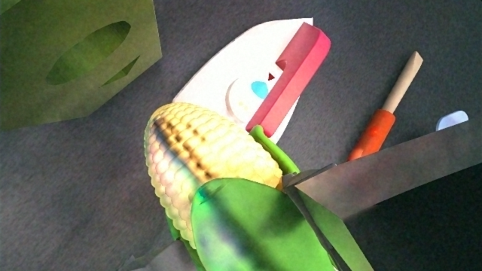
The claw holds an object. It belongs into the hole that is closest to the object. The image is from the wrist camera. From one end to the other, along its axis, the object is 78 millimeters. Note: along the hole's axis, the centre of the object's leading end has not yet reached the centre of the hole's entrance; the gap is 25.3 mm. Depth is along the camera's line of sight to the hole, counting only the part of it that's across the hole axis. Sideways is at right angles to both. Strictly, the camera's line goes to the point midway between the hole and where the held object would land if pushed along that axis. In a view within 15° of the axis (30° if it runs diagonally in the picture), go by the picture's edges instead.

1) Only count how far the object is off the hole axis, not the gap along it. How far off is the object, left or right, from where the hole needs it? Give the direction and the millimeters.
3.8 mm right
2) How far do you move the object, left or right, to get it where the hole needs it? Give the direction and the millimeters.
3.8 mm left
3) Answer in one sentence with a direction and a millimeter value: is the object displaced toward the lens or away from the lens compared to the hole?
It is displaced 1.8 mm toward the lens.
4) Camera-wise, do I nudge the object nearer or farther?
farther
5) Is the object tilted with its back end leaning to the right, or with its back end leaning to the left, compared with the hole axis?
Left
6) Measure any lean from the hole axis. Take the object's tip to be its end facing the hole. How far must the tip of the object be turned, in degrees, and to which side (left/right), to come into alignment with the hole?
3.0 degrees, left
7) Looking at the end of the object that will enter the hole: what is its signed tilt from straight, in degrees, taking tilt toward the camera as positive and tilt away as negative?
-10.1°
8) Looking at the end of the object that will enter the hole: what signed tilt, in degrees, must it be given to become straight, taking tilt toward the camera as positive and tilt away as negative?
10.1°
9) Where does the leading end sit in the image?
(158, 109)
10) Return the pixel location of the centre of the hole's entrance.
(91, 54)
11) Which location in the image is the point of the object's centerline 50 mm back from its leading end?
(253, 225)
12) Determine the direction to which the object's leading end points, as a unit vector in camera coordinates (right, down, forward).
[-0.62, -0.78, -0.07]
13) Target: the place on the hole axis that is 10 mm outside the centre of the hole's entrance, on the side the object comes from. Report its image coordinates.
(115, 79)
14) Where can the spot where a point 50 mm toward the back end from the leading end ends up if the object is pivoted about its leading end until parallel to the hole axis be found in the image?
(251, 212)
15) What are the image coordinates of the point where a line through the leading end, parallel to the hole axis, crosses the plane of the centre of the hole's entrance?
(100, 45)
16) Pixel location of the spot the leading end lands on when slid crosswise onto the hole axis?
(149, 116)
